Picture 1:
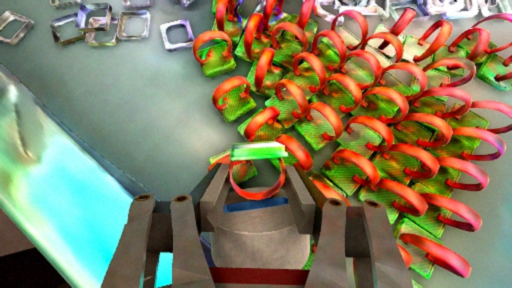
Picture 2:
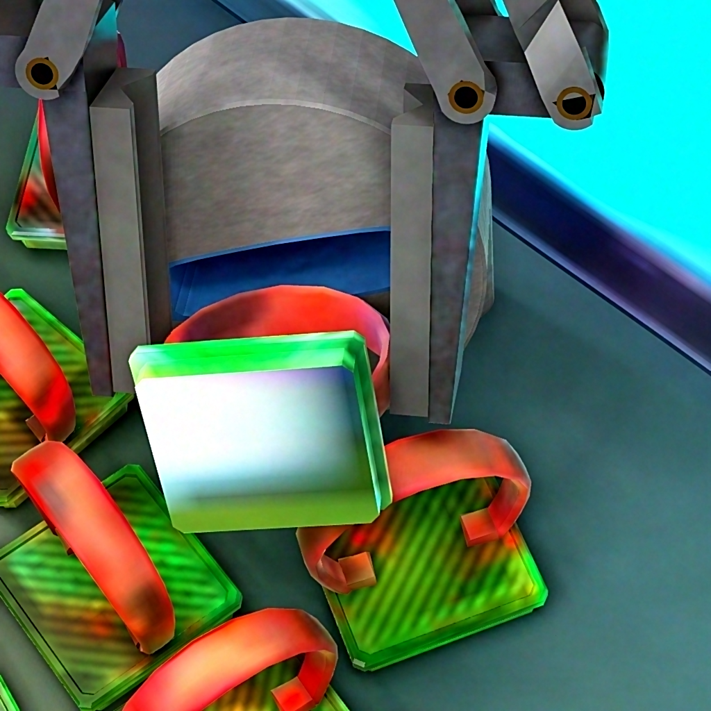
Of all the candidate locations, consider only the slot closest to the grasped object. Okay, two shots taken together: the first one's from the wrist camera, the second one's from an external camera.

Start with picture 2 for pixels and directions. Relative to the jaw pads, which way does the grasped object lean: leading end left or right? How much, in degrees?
left, 4°

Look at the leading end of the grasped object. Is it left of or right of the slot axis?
right

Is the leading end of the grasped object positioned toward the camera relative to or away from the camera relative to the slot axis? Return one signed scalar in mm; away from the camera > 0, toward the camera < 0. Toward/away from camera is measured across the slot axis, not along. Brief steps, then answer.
Picture 2: leading end at (287, 305), slot at (287, 274)
Picture 1: leading end at (258, 198), slot at (258, 204)
Let g be the gap along the axis, d the offset away from picture 2's camera, and s the offset to the right in picture 2
s ≈ 1.2 mm
In picture 2 it looks 6.4 mm out along the axis: 0.59 g + 0.81 d = 6.4
In picture 1 it looks 4.7 mm out along the axis: 0.91 g + 0.41 d + 0.09 s = 4.7
Solving: g = 2.2 mm, d = 6.3 mm
Answer: 6.3

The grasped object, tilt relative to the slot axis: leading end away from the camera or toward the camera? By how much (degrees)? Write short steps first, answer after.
If it were straight, the grasped object would be seen about 37° from end-on
It's seen about 36° from end-on
Its rear end leans 37 - 36 = 1° toward the camera, so its leading end points away from the camera
Answer: away, 1°
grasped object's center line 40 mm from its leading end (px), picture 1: (256, 153)
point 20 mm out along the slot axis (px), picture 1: (257, 181)
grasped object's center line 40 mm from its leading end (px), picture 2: (264, 426)
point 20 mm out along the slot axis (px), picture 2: (276, 332)
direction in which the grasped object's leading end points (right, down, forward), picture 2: [0.08, -0.60, 0.80]
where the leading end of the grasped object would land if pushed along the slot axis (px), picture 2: (288, 299)
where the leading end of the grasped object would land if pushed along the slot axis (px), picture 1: (258, 200)
